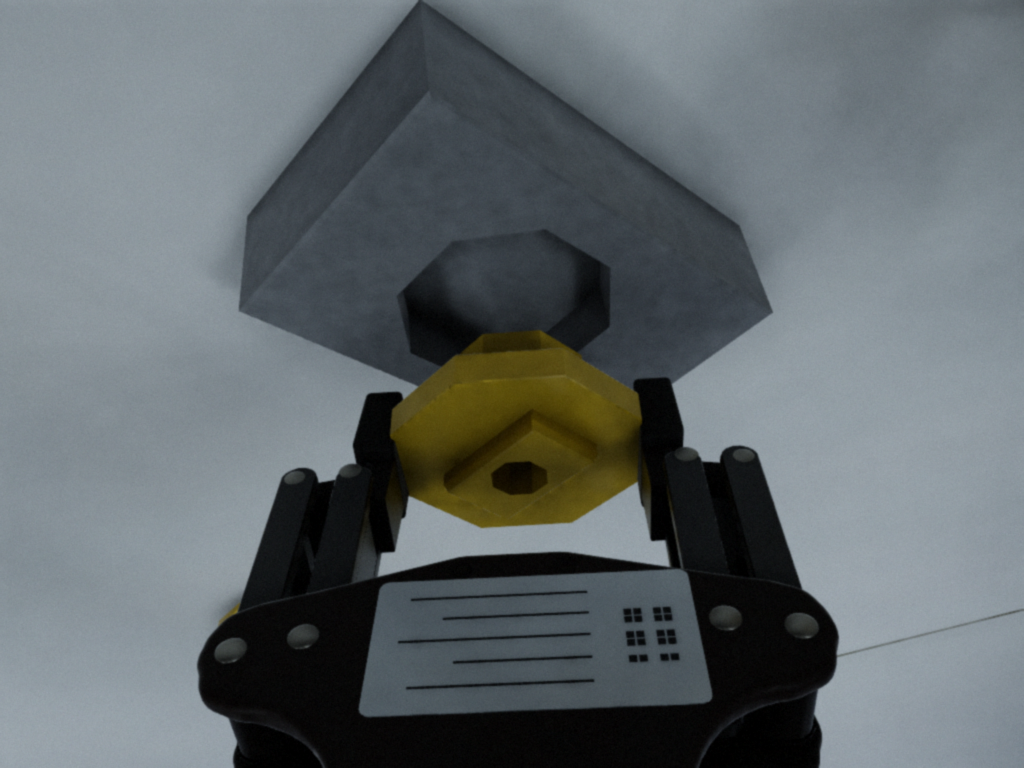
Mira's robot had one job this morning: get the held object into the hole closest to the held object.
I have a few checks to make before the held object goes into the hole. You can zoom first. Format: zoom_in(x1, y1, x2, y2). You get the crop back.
zoom_in(320, 140, 690, 510)
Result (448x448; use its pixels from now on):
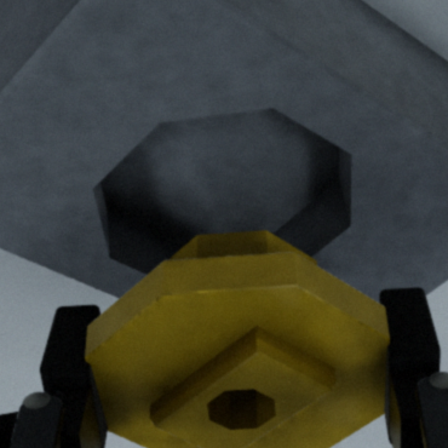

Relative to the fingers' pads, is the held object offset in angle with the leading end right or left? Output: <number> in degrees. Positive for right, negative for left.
-1

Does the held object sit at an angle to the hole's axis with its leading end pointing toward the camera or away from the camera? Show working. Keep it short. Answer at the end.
If it were straight, the held object would be seen about 52° from end-on
It's seen about 48° from end-on
Its tail end leans 52 - 48 = 4° toward the camera, so its leading end points away from the camera
Final answer: Away

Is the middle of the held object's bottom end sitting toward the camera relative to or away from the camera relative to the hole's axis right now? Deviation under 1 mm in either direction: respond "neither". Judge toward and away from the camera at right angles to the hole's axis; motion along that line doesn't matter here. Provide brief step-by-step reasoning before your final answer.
Leading end at (237, 287), hole at (226, 208)
Gap along the axis ≈ 16.7 mm
Pushed straight in, it lands at (227, 217)
Its miss has a component of 9.2 px away from the camera
Scale that way ≈ 3.66 px/mm
Offset = 9.2 / 3.66 = 2.5 mm
Final answer: Away

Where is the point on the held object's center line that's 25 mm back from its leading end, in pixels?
(241, 402)

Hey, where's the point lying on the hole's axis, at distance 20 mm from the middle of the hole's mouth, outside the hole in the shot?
(239, 293)

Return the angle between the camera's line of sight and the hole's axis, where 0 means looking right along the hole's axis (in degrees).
48°

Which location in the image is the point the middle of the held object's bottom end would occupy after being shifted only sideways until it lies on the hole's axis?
(237, 278)
